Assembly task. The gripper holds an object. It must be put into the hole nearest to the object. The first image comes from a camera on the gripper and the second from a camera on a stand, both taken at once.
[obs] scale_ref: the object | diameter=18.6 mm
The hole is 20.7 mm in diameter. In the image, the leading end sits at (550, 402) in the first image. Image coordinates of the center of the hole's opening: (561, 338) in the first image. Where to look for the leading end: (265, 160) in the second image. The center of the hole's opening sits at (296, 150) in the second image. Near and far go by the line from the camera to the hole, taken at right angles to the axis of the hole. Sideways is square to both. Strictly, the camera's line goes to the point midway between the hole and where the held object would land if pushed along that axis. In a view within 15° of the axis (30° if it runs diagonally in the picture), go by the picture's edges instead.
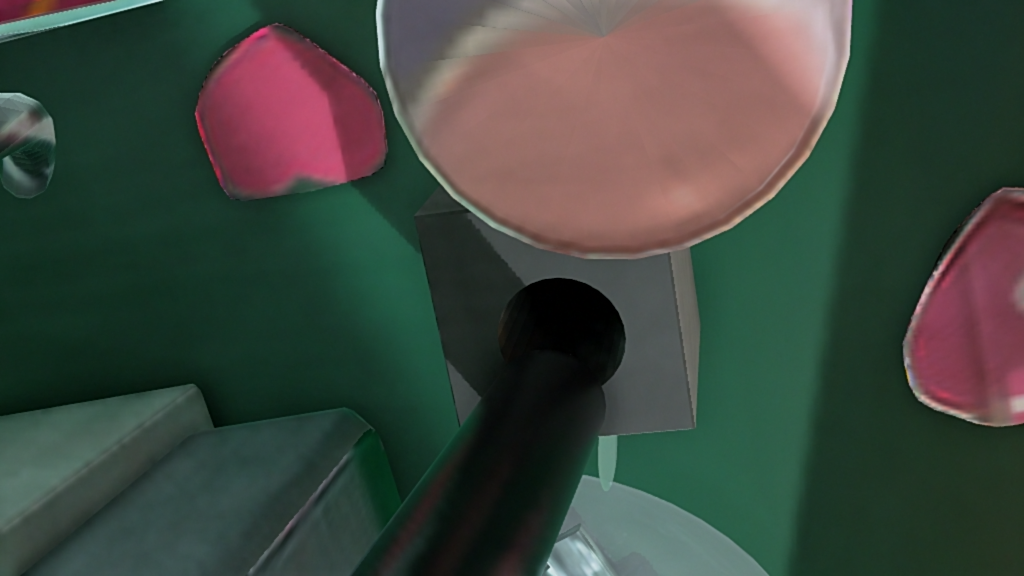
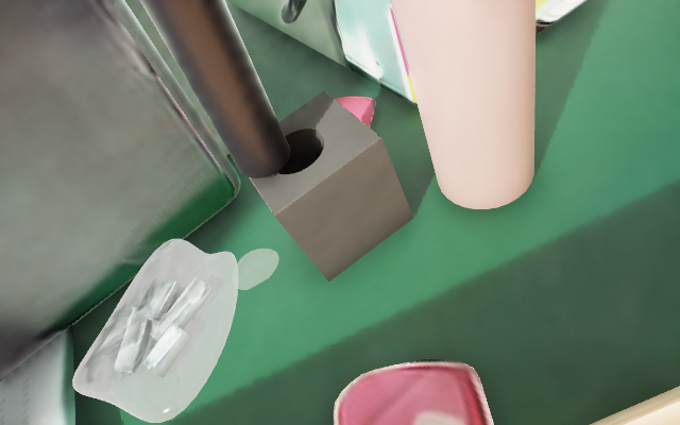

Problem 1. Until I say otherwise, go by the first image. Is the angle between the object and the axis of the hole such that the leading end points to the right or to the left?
right
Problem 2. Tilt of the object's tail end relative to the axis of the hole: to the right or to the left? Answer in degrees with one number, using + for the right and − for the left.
-4
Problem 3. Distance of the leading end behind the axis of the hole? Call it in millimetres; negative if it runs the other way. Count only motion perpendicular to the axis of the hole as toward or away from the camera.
11
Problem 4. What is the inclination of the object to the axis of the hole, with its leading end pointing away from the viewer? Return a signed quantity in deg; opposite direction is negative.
6
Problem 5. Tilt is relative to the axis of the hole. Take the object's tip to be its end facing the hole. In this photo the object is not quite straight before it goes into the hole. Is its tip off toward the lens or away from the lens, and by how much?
Away from the lens, 6°
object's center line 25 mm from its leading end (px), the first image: (518, 458)
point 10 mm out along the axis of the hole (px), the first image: (552, 363)
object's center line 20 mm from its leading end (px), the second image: (240, 111)
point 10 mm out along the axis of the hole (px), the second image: (283, 129)
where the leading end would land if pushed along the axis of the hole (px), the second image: (267, 163)
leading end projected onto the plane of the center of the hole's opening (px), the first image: (551, 397)
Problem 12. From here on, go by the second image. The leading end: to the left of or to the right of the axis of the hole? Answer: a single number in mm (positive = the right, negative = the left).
-10
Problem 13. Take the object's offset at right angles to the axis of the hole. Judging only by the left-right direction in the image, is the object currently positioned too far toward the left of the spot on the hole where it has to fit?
Yes
